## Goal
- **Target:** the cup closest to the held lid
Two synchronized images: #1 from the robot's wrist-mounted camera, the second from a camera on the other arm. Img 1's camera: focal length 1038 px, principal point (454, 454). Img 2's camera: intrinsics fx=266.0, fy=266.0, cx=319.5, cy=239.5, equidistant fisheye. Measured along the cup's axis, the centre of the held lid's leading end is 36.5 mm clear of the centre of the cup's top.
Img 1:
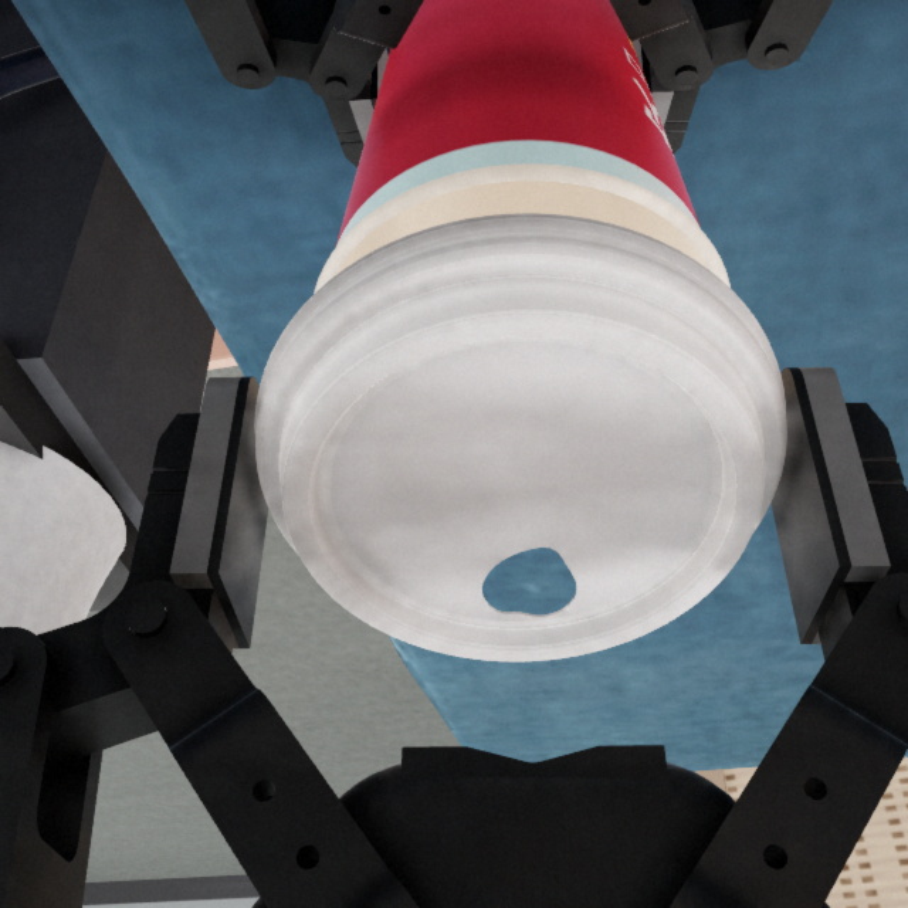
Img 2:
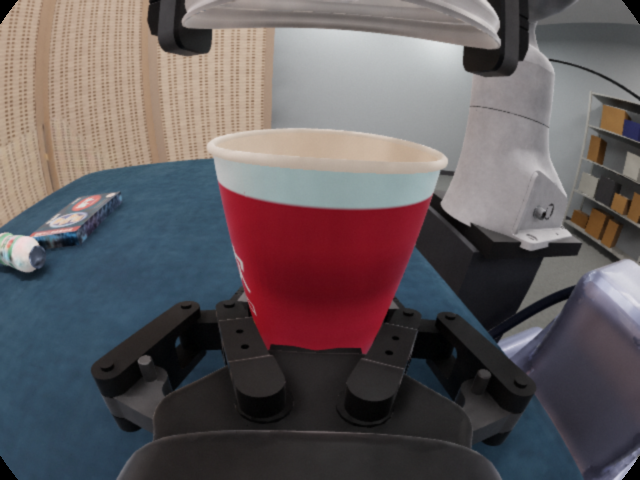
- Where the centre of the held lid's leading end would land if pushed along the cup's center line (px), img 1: (511, 285)
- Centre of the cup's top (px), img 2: (328, 137)
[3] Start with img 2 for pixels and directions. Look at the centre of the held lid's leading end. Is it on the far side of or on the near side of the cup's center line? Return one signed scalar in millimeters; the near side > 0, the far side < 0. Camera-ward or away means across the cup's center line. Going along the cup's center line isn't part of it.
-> 14.3
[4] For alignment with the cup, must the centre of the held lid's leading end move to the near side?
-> No
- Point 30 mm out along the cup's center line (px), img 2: (333, 51)
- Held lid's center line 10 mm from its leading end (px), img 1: (519, 492)
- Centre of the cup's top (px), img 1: (520, 338)
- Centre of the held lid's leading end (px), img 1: (517, 449)
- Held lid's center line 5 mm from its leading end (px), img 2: (343, 4)
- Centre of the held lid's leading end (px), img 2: (342, 20)
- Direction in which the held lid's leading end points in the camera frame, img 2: [-0.04, 0.75, 0.66]
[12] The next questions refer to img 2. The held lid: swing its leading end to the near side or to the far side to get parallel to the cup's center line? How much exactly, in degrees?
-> Near side, 13°
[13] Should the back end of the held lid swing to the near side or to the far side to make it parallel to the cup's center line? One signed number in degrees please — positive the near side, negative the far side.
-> -13
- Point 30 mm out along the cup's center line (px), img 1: (525, 468)
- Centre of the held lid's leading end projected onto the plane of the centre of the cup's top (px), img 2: (334, 143)
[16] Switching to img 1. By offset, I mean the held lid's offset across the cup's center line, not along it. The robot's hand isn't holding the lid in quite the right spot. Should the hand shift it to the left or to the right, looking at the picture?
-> It should shift it to the right.
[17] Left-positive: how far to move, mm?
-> -1.2 mm
